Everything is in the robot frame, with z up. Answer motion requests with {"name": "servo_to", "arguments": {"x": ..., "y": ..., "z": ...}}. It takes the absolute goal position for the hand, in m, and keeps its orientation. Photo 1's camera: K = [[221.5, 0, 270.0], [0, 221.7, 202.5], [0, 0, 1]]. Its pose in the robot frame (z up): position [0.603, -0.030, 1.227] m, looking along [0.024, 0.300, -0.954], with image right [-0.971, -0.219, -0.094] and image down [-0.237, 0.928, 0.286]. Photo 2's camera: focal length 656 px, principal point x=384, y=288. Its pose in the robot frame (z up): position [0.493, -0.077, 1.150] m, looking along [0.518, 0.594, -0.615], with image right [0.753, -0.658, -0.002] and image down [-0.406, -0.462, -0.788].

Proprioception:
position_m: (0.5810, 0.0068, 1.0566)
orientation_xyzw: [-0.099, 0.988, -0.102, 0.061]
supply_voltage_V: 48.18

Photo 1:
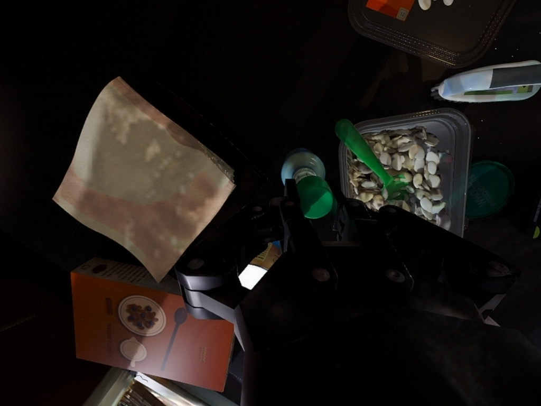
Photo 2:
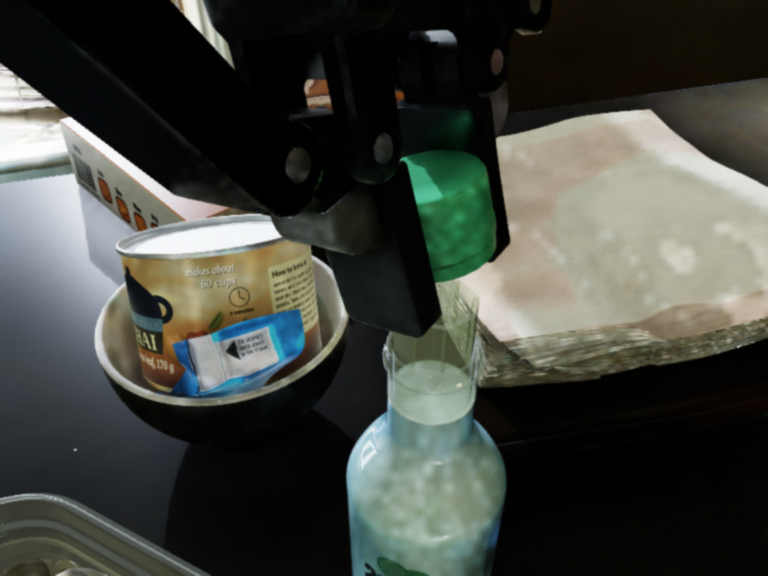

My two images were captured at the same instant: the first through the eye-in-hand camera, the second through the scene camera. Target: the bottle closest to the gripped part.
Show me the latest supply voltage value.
48.18 V
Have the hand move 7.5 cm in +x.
{"name": "servo_to", "arguments": {"x": 0.6560, "y": 0.0068, "z": 1.0566}}
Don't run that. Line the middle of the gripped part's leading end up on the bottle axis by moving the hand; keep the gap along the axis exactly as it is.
{"name": "servo_to", "arguments": {"x": 0.5827, "y": 0.0082, "z": 1.0566}}
